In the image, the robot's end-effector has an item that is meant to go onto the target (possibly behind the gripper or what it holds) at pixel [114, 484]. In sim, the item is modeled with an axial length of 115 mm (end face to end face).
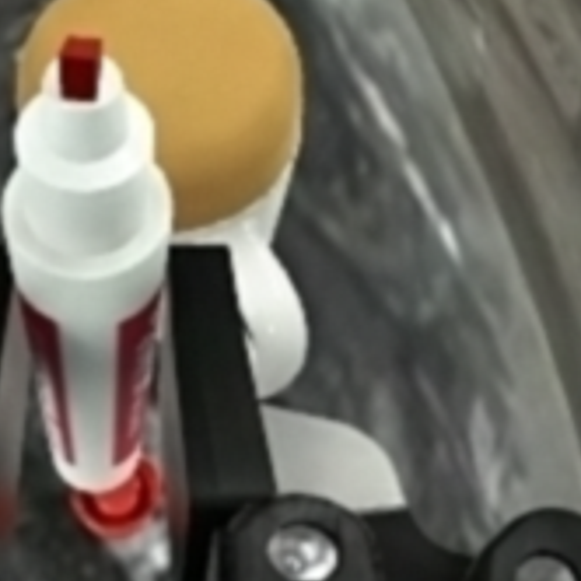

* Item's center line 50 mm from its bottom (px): [92, 362]
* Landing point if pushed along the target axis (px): [96, 454]
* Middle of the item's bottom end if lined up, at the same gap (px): [114, 482]
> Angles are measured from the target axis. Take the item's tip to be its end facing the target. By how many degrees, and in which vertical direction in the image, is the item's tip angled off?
2.9° down
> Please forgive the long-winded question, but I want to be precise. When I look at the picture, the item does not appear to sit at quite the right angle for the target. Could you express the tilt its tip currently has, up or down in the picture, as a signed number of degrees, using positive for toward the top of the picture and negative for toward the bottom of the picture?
-2.9°
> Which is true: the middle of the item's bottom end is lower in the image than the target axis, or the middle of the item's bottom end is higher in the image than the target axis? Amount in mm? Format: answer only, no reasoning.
Higher, 6 mm
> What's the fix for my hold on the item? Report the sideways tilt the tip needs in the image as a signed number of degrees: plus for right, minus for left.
2.0°
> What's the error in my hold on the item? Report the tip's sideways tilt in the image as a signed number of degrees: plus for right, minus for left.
-2.0°
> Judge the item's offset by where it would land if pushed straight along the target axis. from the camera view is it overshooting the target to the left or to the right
to the left
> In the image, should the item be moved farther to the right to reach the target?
Yes
